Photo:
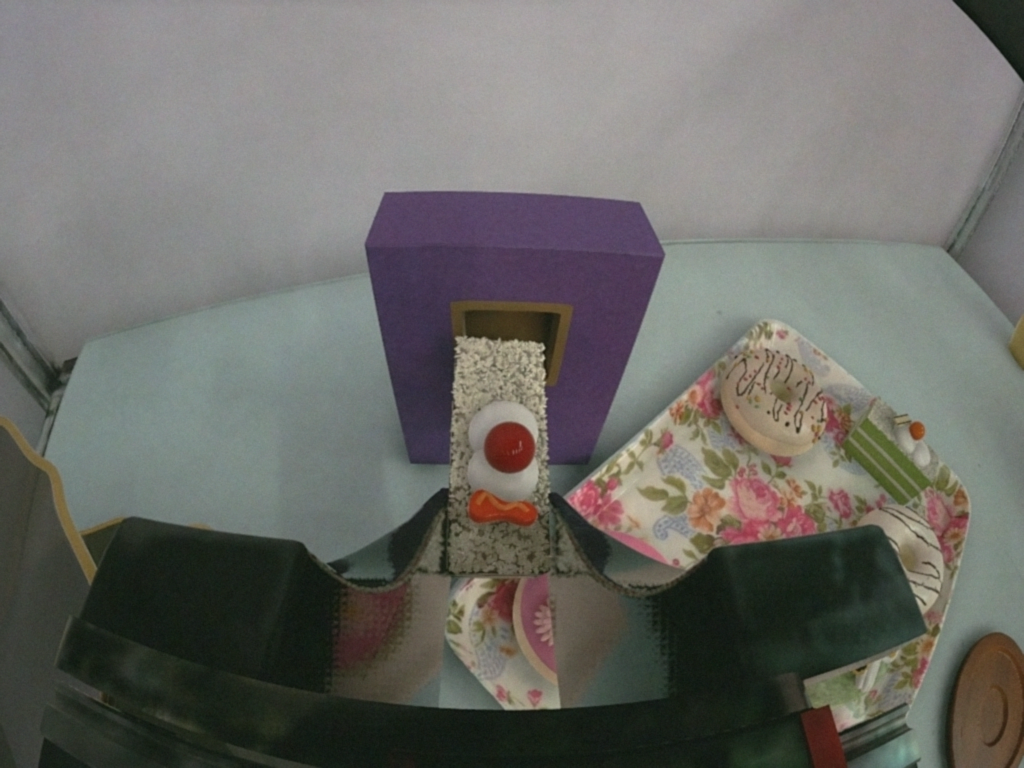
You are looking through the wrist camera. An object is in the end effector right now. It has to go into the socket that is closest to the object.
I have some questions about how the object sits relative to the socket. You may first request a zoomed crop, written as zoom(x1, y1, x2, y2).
zoom(290, 190, 740, 640)
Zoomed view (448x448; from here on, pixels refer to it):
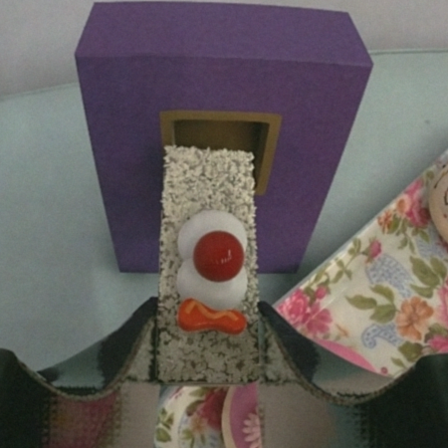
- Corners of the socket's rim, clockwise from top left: (171, 119), (270, 121), (257, 188), (172, 187)
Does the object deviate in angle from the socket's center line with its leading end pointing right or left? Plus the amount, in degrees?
Right, 1°
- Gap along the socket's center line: 0.0060 m
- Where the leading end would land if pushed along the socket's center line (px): (204, 156)
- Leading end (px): (204, 169)
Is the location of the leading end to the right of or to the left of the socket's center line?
Left
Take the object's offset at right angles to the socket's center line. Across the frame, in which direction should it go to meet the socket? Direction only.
right
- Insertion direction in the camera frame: [-0.03, -0.78, 0.63]
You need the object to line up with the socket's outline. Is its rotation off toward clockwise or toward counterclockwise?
It's off toward clockwise.
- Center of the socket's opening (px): (217, 156)
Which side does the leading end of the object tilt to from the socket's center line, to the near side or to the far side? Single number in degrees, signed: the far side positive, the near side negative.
-12
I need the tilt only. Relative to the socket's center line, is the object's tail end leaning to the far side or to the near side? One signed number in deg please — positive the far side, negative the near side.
12
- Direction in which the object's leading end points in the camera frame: [-0.01, -0.89, 0.45]
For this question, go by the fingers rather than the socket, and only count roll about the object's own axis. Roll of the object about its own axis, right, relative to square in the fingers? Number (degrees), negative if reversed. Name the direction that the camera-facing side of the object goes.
6
